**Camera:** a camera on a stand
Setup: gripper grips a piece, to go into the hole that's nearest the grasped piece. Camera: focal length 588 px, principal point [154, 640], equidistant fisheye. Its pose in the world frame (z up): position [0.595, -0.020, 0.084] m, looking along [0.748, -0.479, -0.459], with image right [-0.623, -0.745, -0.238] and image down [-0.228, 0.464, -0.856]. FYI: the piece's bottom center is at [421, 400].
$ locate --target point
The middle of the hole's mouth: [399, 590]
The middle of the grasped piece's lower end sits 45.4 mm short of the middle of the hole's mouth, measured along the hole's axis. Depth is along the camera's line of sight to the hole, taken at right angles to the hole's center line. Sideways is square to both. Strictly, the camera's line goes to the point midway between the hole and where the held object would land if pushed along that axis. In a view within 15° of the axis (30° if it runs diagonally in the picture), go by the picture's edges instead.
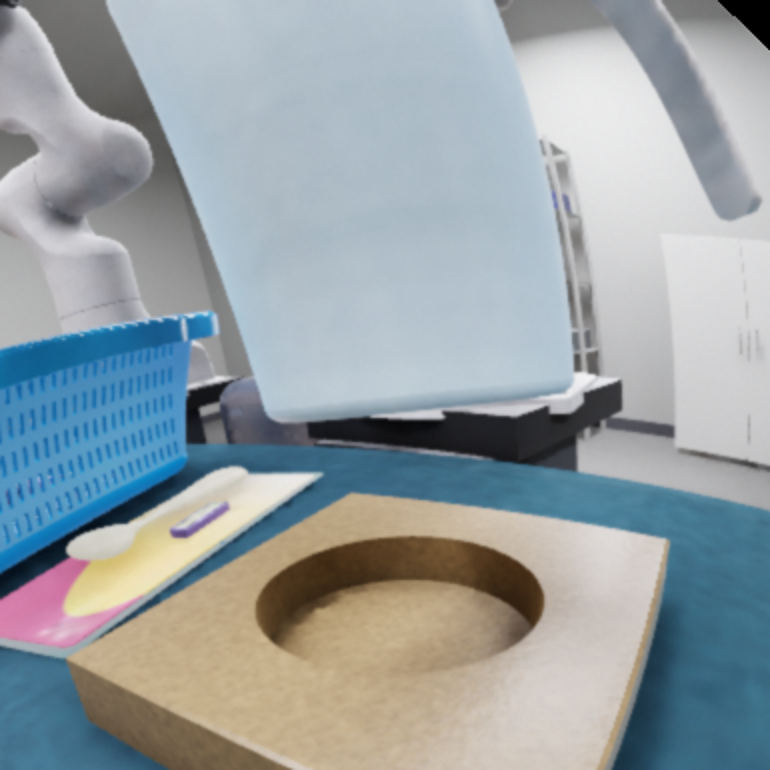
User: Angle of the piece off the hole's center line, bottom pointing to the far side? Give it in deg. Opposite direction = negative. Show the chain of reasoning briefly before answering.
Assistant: If it were straight, the piece would be seen about 81° from end-on
It's seen about 87° from end-on
Its tail end leans 87 - 81 = 6° to the far side, so its bottom points to the near side
Final answer: -6
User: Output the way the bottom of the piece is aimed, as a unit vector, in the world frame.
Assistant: [-0.08, 0.07, -0.99]
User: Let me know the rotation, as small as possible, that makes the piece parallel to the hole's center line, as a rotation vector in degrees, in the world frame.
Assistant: [-4, -4, 0]
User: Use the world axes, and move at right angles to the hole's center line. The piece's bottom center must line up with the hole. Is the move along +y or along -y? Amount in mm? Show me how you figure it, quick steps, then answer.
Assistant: Move right ≈ -8.7 mm, along [-0.88, -0.47, 0.00]
Move to the far side ≈ 6.6 mm, along [0.47, -0.88, 0.00]
y: -8.7 × -0.47 + 6.6 × -0.88 = -1.7 mm
Final answer: 1.7 mm -y
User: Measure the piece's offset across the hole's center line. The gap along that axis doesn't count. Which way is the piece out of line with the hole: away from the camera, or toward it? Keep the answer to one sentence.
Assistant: It is out of line toward the camera.
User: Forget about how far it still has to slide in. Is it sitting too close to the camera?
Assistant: Yes
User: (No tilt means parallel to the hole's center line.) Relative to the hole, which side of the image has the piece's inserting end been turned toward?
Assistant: Right
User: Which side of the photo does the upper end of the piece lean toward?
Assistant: The left.
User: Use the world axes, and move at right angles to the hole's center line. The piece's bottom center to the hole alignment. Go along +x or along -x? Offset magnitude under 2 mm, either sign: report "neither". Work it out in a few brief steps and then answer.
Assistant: Move right ≈ -8.7 mm, along [-0.88, -0.47, 0.00]
Move to the far side ≈ 6.6 mm, along [0.47, -0.88, 0.00]
x: -8.7 × -0.88 + 6.6 × 0.47 = 10.8 mm
Final answer: +x
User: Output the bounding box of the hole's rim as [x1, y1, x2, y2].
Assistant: [255, 536, 544, 674]
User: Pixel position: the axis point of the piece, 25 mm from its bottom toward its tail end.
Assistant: [396, 279]
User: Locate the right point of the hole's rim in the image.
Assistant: [541, 586]
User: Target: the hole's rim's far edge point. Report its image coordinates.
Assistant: [399, 536]
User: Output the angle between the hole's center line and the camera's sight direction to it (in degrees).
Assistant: 64
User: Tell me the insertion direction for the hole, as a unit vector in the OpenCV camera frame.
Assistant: [0.24, 0.86, 0.46]
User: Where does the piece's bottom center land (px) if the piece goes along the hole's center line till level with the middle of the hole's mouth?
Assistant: [435, 602]
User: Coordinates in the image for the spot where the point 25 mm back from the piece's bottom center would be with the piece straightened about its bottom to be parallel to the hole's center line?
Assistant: [401, 277]
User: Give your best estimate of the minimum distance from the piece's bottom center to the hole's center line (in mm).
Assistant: 10.9
